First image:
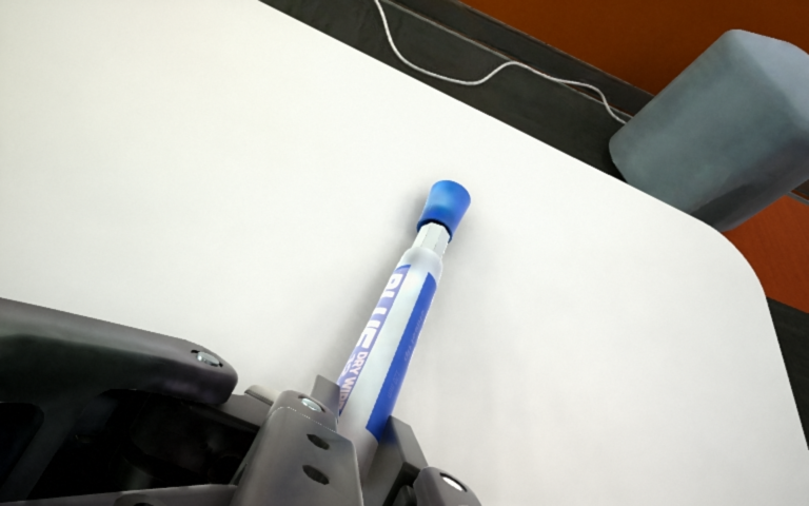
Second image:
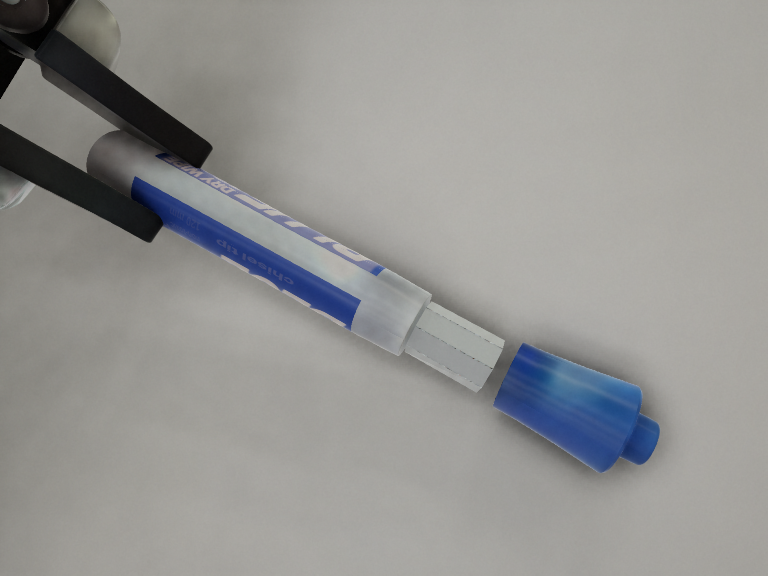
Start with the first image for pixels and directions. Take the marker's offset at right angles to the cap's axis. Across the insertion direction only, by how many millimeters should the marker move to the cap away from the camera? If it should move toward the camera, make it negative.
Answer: +2 mm
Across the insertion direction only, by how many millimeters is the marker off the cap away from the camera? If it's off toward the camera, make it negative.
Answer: -2 mm
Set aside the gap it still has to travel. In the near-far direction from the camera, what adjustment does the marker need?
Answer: Move it farther from the camera.
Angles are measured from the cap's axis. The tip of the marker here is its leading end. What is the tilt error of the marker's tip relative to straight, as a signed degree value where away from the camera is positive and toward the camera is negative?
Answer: +10.9°
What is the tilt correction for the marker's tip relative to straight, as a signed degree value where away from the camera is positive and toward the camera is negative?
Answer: -10.9°
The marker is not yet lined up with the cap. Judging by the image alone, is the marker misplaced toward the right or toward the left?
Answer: Toward the right
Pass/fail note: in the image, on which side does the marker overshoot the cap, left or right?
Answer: Right
